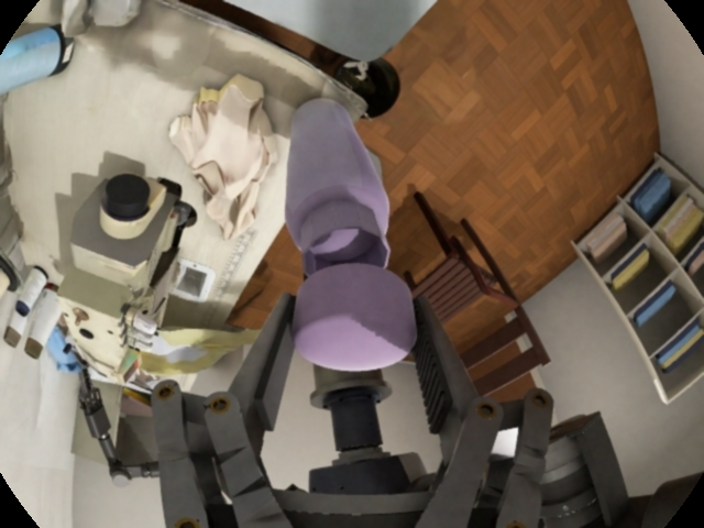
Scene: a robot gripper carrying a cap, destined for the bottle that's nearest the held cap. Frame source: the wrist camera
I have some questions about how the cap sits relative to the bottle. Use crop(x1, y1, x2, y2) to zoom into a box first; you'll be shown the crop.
crop(240, 180, 430, 370)
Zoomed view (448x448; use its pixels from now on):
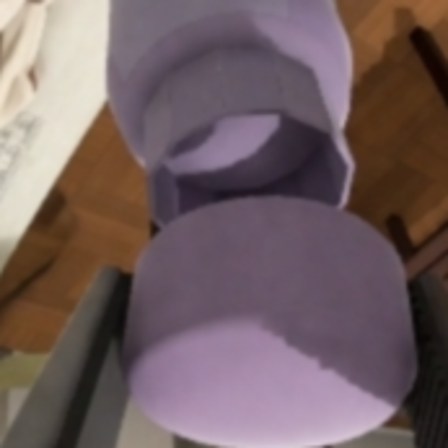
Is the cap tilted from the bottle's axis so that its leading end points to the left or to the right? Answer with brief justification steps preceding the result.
Leading end at [269, 285]
20 mm back along its center line: [268, 370]
If it were straight, that would be at [285, 369]
The difference has a component of 16.5 px to the left
At about 5.26 px/mm, that's 16.5 / 5.26 = 3.1 mm
Its rear end leans asin(3.1 / 20) = 9° that way, so its leading end points to the right
So: right
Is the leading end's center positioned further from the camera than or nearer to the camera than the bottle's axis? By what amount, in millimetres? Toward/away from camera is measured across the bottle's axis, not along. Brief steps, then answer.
Leading end at [269, 285], bottle at [251, 191]
Gap along the axis ≈ 27.0 mm
Pushed straight on, it lands at [251, 192]
Its miss has a component of 0.8 px further from the camera
Scale that way ≈ 2.96 px/mm
Offset = 0.8 / 2.96 = 0.3 mm
So: further, 0.3 mm
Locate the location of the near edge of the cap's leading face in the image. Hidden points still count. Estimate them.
[251, 193]
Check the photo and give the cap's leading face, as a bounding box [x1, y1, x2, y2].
[136, 192, 402, 352]
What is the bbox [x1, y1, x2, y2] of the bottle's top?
[146, 109, 352, 257]
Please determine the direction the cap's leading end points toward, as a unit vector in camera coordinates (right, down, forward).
[0.01, -0.73, 0.68]
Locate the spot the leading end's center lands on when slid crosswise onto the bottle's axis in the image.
[268, 284]
